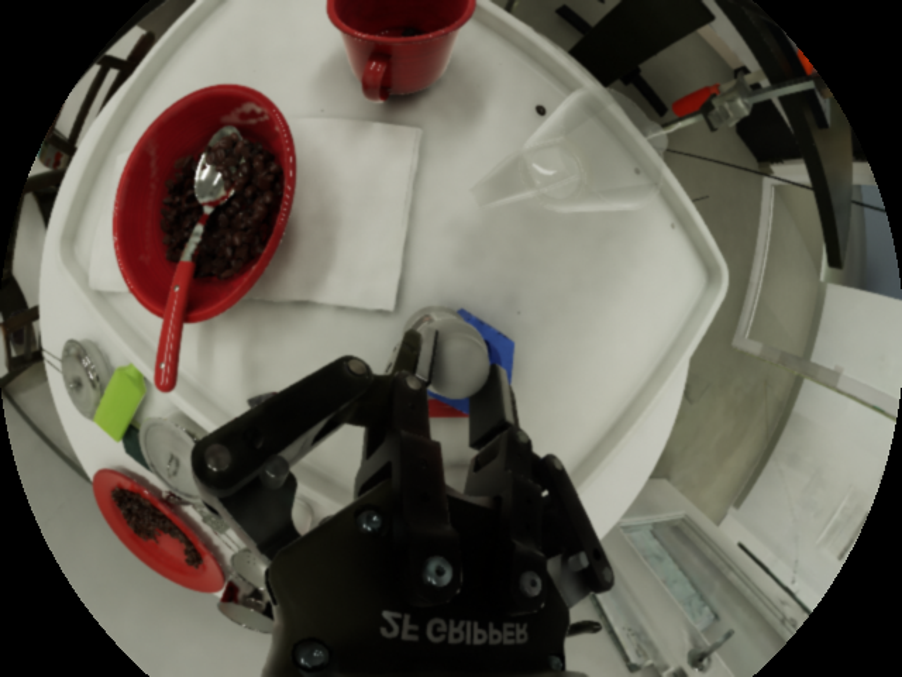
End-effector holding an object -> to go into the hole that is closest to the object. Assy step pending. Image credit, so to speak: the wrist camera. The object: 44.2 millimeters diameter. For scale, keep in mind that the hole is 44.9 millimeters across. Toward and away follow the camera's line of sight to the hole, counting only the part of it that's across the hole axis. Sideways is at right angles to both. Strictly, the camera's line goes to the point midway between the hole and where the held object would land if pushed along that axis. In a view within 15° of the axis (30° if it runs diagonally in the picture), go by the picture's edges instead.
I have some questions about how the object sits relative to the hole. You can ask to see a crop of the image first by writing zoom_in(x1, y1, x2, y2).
zoom_in(290, 190, 540, 440)
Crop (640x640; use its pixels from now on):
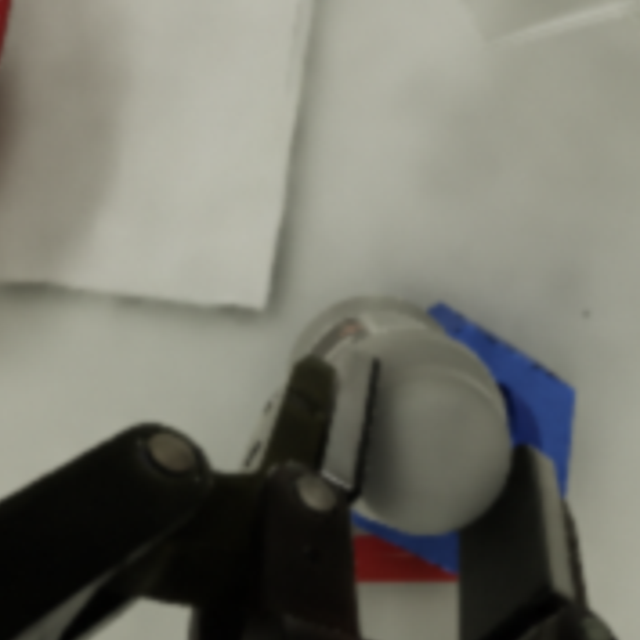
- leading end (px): (372, 382)
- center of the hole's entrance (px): (461, 456)
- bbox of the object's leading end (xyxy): [284, 294, 457, 465]
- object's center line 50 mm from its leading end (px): (411, 432)
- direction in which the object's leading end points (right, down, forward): [-0.20, -0.19, 0.96]
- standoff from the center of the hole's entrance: 4 mm
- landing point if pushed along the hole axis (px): (370, 378)
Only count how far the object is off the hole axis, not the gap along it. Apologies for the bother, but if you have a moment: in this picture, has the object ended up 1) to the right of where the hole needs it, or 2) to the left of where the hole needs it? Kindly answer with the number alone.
2
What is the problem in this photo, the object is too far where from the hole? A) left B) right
A
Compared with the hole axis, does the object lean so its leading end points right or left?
left
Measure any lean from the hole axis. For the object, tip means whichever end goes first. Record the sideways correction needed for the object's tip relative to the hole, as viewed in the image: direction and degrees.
Right, 4°
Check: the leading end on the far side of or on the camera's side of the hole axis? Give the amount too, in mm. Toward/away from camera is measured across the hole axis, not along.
camera's side, 31 mm
